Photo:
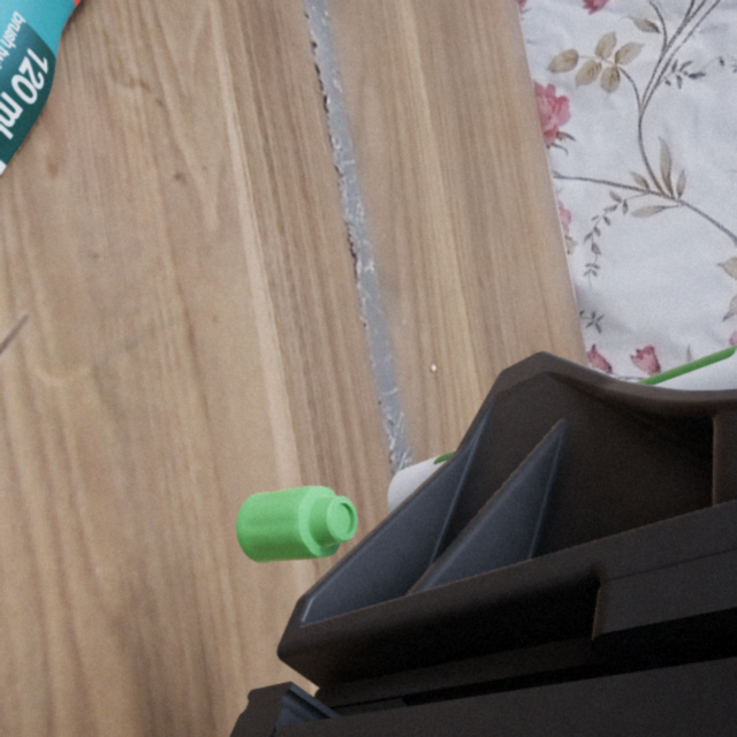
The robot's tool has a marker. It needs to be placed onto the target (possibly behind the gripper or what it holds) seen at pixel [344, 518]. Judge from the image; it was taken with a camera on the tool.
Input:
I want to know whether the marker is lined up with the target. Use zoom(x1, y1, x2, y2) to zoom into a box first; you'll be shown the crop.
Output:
zoom(310, 440, 480, 610)
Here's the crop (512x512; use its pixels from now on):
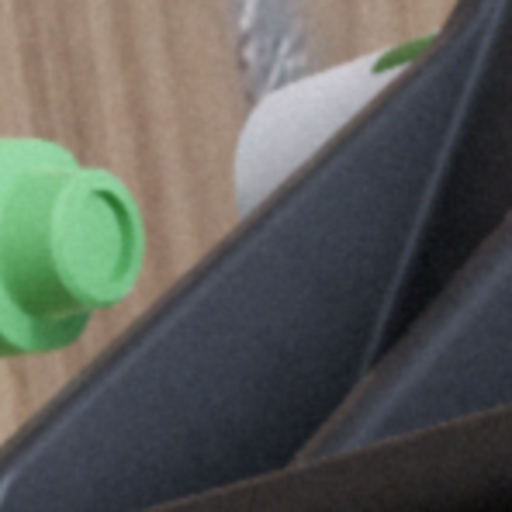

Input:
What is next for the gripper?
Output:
Tilt the marker's rear end 7° toward the bottom of the picture and 12° further from the camera, pivoting on its leading end. Shift the marker 1.2 mm toward the bottom of the picture and 8.2 mm nearer to the camera. Then push it straight on.

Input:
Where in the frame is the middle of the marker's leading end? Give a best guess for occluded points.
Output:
(319, 197)

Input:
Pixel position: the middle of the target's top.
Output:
(103, 237)

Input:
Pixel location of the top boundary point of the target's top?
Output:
(96, 166)

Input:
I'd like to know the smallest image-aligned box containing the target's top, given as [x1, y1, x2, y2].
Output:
[55, 166, 149, 308]

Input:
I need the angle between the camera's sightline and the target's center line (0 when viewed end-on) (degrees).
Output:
49

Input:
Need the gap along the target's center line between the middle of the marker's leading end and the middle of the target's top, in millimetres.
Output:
14.6

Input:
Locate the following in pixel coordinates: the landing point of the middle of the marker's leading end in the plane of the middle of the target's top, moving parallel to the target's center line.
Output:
(170, 214)
